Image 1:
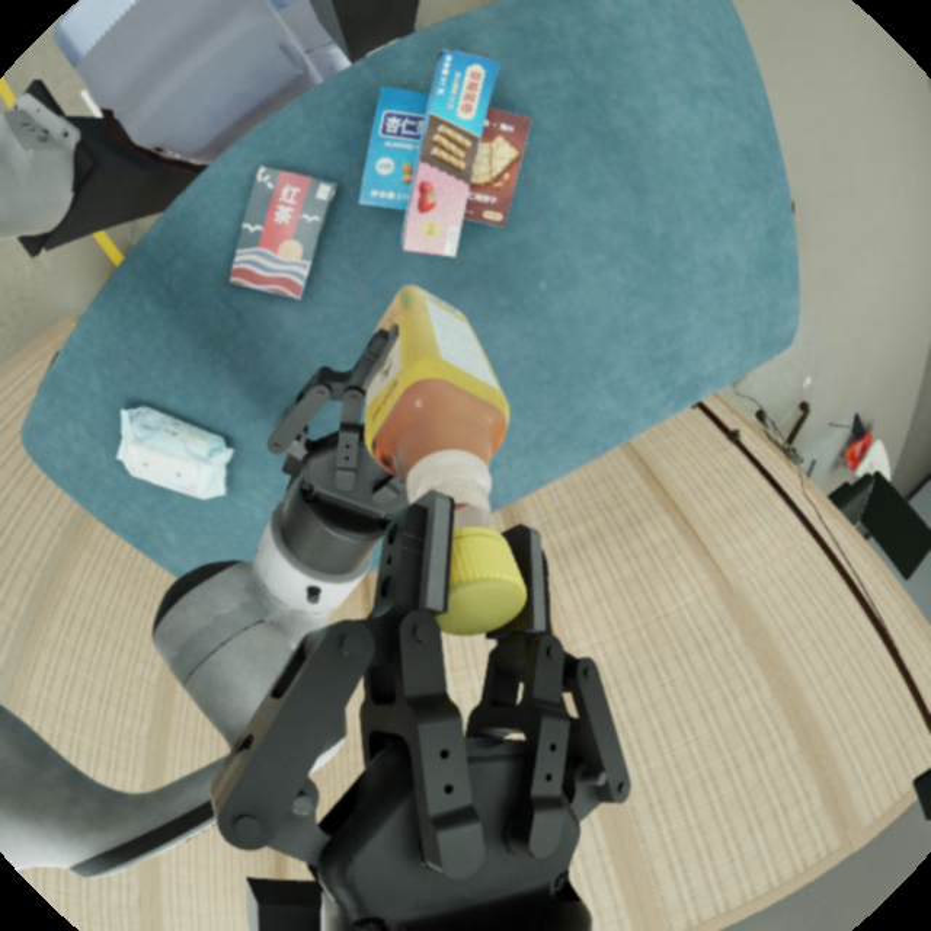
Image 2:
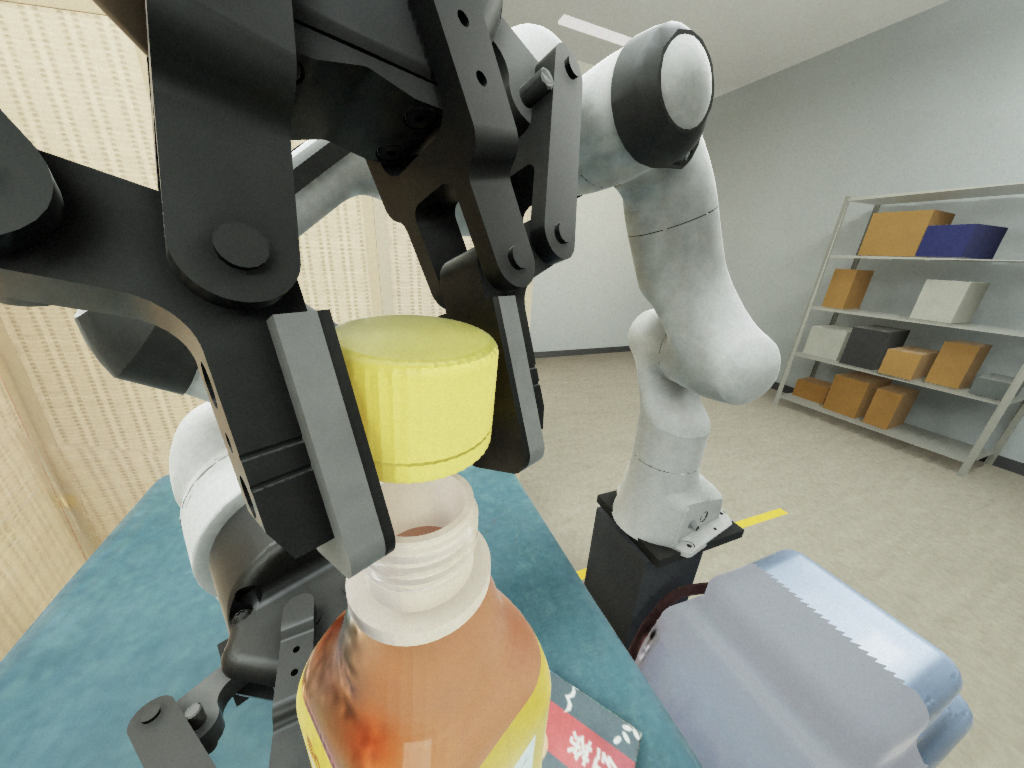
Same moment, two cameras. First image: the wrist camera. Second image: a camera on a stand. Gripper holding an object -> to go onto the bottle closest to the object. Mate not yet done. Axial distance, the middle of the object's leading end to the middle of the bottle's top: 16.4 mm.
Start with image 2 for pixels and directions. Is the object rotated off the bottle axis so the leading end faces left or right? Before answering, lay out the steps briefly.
Leading end at (415, 434)
20 mm back along its center line: (414, 341)
If it were straight, that would be at (409, 338)
The difference has a component of 5.1 px right
At about 5.69 px/mm, that's 5.1 / 5.69 = 0.9 mm
Its rear end leans asin(0.9 / 20) = 3° that way, so its leading end points left
Answer: Left

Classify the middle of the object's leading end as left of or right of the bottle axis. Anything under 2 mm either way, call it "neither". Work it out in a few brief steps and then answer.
Leading end at (415, 434), bottle at (417, 499)
Gap along the axis ≈ 16.4 mm
Pushed straight on, it lands at (419, 499)
Its miss has a component of 1.5 px right
Scale that way ≈ 4.7 px/mm
Offset = 1.5 / 4.7 = 0.3 mm
Answer: neither

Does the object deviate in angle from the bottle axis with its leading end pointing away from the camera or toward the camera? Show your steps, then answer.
Leading end at (415, 434)
20 mm back along its center line: (414, 341)
If it were straight, that would be at (409, 338)
The difference has a component of 2.1 px toward the camera
At about 1.32 px/mm, that's 2.1 / 1.32 = 1.6 mm
Its rear end leans asin(1.6 / 20) = 5° that way, so its leading end points away from the camera
Answer: Away

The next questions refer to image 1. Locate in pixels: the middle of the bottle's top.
(456, 524)

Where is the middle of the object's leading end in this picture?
(464, 559)

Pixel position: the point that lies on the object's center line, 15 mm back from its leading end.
(474, 594)

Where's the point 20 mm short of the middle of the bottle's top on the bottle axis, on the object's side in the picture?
(466, 568)

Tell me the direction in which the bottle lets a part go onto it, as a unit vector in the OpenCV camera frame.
[-0.17, -0.62, 0.76]

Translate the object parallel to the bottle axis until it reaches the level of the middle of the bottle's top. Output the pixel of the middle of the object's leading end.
(456, 524)
